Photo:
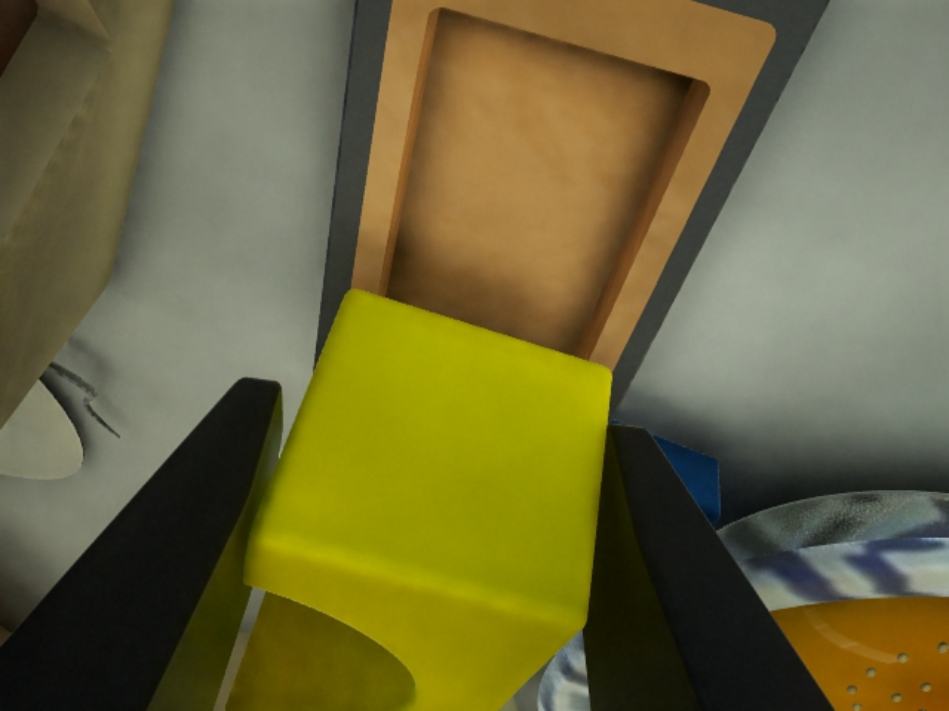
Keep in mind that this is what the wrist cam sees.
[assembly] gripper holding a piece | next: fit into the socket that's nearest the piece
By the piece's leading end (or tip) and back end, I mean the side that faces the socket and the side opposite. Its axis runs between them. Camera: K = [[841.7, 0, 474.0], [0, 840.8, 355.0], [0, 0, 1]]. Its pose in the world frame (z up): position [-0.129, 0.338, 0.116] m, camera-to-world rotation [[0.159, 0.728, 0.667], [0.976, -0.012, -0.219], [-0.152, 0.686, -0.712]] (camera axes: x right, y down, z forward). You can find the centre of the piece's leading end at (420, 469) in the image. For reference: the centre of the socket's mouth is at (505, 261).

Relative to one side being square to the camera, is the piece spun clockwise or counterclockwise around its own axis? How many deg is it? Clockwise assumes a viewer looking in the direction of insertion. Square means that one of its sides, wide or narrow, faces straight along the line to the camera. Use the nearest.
Clockwise, 5.6 deg
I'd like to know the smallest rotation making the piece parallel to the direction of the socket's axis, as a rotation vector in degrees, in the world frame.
[-1, -4, 0]
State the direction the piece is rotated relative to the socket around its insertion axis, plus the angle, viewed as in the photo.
clockwise, 4.2°
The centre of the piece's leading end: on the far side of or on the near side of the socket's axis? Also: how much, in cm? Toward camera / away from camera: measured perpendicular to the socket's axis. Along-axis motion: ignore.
Far side, 1.84 cm
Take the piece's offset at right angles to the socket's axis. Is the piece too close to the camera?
No.
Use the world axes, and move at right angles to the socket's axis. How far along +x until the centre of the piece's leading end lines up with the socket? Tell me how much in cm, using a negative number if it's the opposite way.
-1.59
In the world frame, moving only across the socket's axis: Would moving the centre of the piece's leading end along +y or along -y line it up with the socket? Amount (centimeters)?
+y, 1.05 cm
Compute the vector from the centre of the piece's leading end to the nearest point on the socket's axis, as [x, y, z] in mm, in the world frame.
[-15.9, 10.5, 0.0]
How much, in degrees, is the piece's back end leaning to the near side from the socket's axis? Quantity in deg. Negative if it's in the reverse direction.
-4.4
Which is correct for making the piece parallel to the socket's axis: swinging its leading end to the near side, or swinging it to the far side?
Far side
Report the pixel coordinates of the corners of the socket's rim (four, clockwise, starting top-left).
(429, 3), (714, 83), (555, 434), (361, 383)
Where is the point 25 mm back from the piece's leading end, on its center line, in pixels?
(376, 653)
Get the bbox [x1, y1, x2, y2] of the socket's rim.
[361, 3, 714, 434]
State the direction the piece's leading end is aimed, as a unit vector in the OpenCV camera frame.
[0.16, -0.74, 0.66]
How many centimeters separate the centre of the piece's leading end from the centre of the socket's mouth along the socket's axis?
2.35 cm
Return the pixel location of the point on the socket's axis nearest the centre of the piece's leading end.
(479, 383)
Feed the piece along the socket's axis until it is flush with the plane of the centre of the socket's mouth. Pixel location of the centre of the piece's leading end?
(451, 348)
